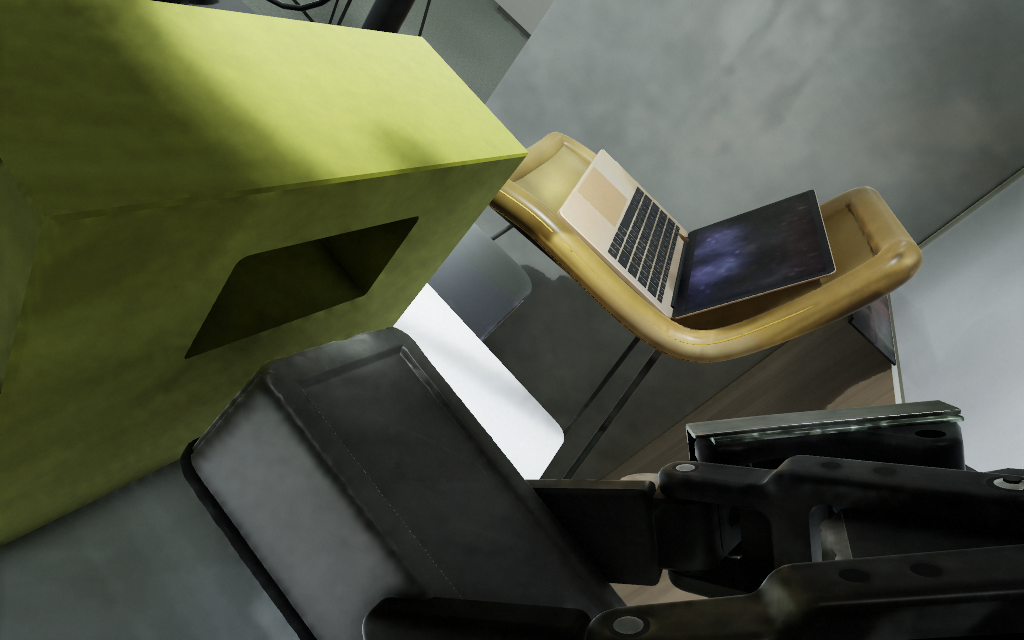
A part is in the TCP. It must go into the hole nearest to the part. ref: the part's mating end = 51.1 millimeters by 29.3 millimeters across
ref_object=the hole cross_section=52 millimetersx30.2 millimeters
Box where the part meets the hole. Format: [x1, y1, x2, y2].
[0, 20, 620, 640]
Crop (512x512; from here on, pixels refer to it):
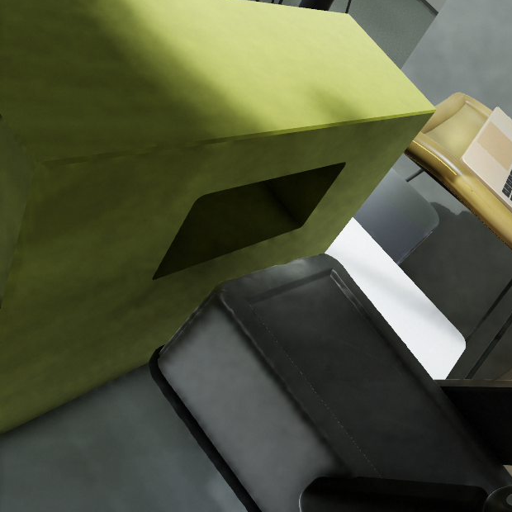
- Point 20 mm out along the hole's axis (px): (306, 273)
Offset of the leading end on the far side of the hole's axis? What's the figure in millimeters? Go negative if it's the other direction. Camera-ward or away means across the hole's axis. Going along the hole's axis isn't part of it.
7.5
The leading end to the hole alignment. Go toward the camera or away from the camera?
Toward
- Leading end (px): (243, 295)
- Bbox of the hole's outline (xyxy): [150, 160, 348, 281]
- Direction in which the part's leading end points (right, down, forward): [-0.64, -0.76, 0.13]
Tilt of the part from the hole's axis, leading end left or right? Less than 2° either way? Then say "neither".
neither
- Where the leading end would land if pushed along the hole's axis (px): (215, 259)
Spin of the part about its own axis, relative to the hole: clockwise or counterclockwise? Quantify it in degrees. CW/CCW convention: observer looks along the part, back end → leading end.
Clockwise, 12°
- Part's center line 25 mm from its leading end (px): (301, 369)
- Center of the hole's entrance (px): (259, 215)
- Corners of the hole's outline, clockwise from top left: (193, 197), (348, 160), (301, 227), (150, 281)
